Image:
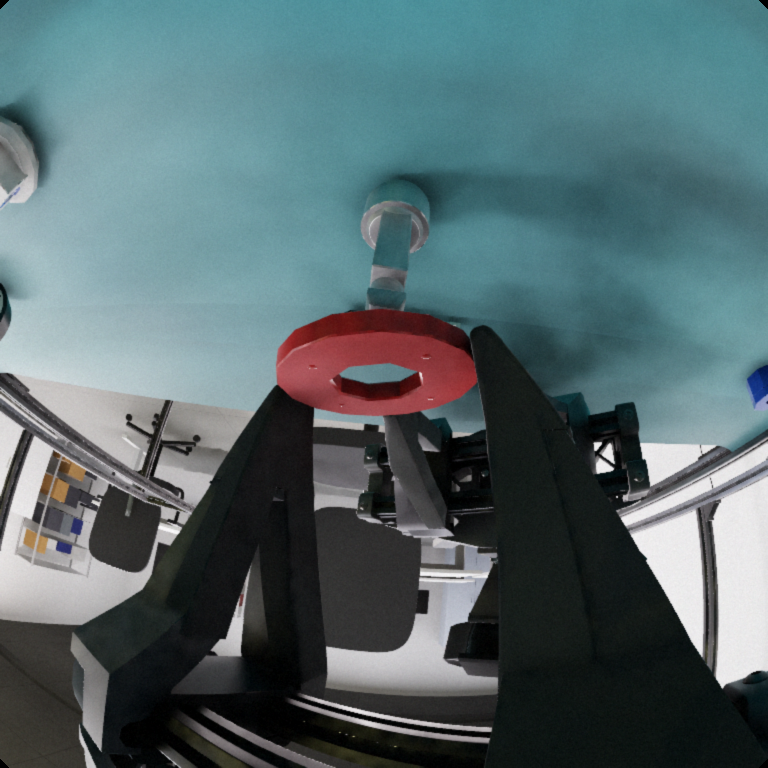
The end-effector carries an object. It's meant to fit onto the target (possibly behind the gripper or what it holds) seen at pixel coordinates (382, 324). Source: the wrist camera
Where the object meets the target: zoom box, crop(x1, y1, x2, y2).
crop(280, 200, 550, 470)
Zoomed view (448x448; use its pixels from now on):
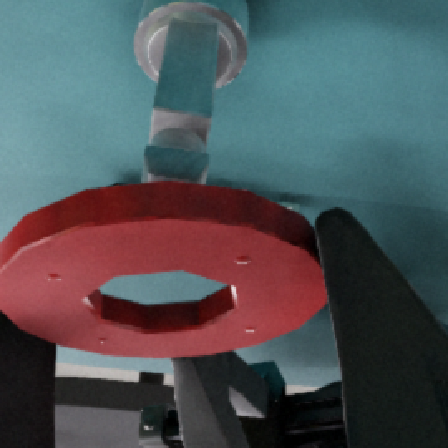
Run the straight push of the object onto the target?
Not yet. Swing the object's back end 7° left and 8° to the near side, pivoting on its leading end. Then guide it straight on.
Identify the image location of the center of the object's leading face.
[161, 272]
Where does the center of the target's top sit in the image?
[169, 206]
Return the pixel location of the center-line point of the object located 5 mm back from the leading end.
[162, 307]
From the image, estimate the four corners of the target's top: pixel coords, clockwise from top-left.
[147, 171], [203, 180], [189, 238], [139, 231]
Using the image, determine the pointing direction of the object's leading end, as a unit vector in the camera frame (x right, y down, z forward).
[-0.02, -0.92, 0.39]
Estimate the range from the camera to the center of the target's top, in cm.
8.8 cm
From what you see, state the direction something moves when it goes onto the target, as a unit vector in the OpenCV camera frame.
[0.09, -0.85, 0.52]
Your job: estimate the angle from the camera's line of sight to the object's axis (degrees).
64°
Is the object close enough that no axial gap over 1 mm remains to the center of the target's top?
no
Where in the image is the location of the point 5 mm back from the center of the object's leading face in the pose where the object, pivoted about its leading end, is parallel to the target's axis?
[157, 304]
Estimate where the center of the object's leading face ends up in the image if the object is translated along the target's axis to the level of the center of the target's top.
[170, 205]
